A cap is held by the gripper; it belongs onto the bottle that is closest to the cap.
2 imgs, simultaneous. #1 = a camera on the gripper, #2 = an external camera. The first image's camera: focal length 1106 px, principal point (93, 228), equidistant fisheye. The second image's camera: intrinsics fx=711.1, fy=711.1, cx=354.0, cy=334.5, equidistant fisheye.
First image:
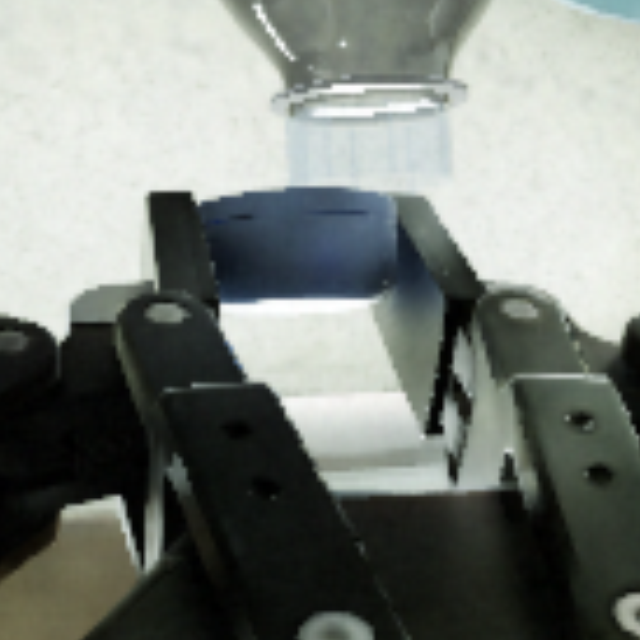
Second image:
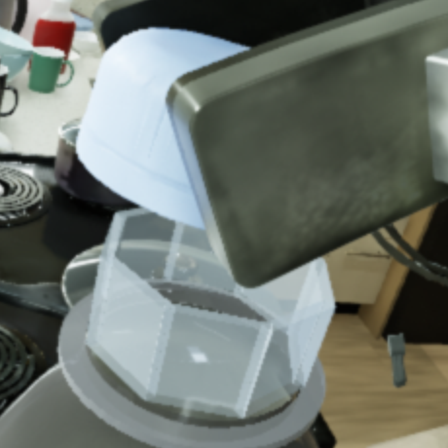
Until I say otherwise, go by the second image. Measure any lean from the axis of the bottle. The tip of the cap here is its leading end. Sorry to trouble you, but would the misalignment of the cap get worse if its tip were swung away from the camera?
No
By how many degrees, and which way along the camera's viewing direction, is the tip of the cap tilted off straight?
2° toward the camera
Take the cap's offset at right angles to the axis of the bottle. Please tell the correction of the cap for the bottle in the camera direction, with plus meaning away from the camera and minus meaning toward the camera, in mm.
-13.2 mm
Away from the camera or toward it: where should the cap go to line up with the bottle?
Toward it
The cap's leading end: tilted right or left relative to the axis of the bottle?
Left
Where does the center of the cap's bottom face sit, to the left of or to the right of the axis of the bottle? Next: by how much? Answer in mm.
4.3 mm left
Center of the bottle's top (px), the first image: (373, 186)
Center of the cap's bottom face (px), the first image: (290, 207)
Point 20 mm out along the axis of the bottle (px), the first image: (378, 315)
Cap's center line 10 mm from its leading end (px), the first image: (293, 272)
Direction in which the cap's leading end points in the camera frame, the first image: [-0.02, -0.99, 0.17]
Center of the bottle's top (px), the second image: (220, 256)
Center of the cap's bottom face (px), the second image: (203, 176)
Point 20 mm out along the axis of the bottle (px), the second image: (272, 81)
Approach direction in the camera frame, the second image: [-0.33, 0.81, 0.49]
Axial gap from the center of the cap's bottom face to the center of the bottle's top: 3.3 mm
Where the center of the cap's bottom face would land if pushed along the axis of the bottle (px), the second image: (196, 200)
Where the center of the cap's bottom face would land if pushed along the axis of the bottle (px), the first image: (289, 186)
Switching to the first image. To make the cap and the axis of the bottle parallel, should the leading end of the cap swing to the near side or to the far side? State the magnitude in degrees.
4° to the near side
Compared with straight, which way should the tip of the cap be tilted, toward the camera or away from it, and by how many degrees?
Toward the camera, 4°
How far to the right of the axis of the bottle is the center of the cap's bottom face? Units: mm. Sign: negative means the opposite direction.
-13.0
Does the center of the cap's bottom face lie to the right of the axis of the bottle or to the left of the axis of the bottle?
Left
